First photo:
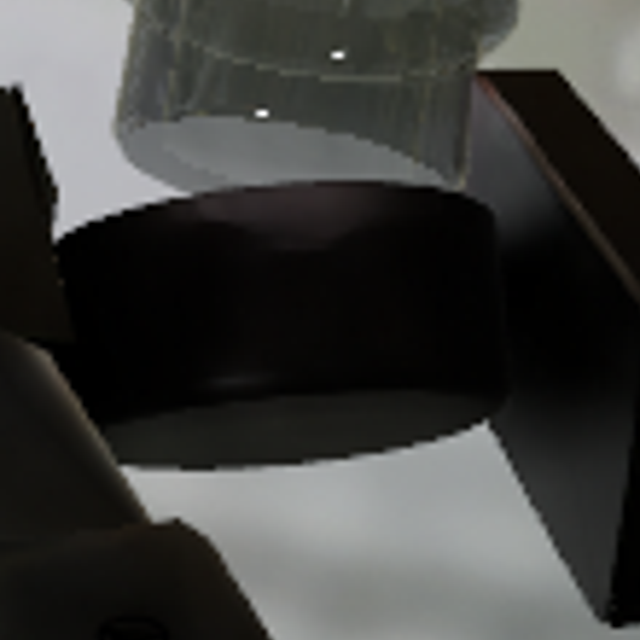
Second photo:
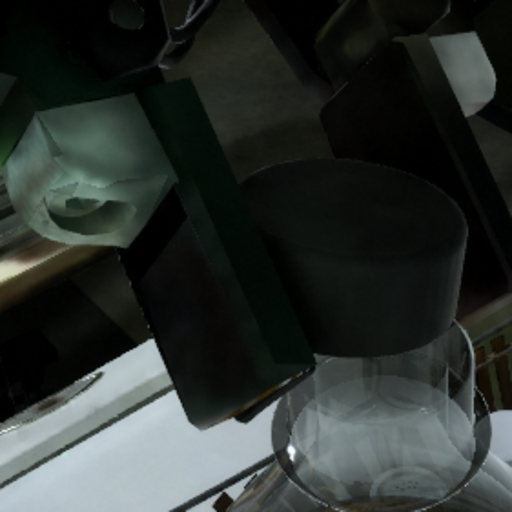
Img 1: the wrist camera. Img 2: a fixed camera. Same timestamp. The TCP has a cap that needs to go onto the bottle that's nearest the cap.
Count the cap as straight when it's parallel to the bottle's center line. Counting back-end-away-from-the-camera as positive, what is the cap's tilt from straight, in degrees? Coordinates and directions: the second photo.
10 degrees

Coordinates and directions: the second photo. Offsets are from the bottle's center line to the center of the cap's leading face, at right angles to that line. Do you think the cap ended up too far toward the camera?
No

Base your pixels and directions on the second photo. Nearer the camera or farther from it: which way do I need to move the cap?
Nearer the camera.

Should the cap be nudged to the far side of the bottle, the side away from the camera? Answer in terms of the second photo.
No

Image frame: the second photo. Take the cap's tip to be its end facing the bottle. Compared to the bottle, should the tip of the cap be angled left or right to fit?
Right.

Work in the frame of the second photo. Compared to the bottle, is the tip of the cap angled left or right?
Left.

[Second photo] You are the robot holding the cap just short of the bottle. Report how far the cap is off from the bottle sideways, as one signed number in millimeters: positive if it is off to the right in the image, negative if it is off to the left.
-4 mm
